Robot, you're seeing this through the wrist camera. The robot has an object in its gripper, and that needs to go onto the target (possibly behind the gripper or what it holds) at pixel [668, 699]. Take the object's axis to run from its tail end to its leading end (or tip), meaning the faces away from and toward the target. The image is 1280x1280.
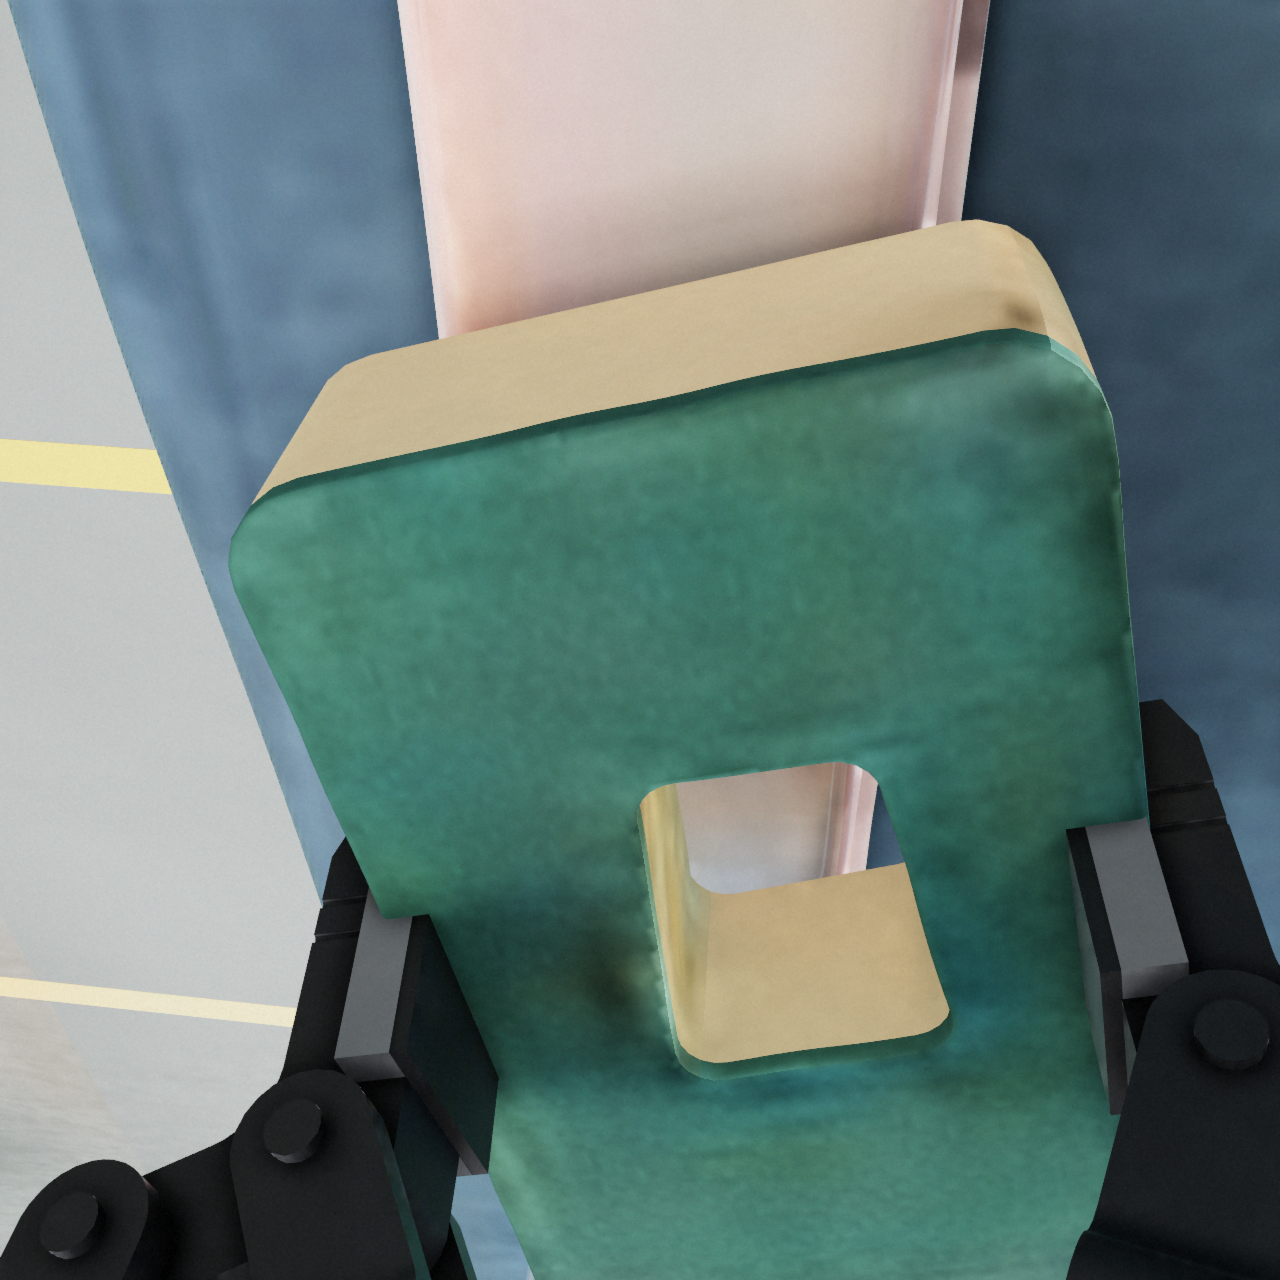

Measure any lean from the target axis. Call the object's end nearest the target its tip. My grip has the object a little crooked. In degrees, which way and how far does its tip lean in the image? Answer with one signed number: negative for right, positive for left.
2°
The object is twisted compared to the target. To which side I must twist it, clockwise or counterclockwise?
Clockwise
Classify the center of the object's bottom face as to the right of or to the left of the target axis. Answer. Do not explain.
Right
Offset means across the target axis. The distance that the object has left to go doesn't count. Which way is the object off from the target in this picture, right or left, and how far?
Right, 11 mm
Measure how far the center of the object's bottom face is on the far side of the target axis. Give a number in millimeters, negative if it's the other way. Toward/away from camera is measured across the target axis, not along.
-5
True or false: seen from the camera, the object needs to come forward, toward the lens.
False
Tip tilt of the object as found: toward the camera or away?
As found, the tip is tilted 10° away from the camera.
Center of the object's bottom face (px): (763, 760)
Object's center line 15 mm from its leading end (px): (762, 852)
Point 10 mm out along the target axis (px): (658, 762)
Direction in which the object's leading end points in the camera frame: [0.07, -0.55, 0.84]
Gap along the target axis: 13 mm
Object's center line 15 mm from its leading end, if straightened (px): (754, 870)
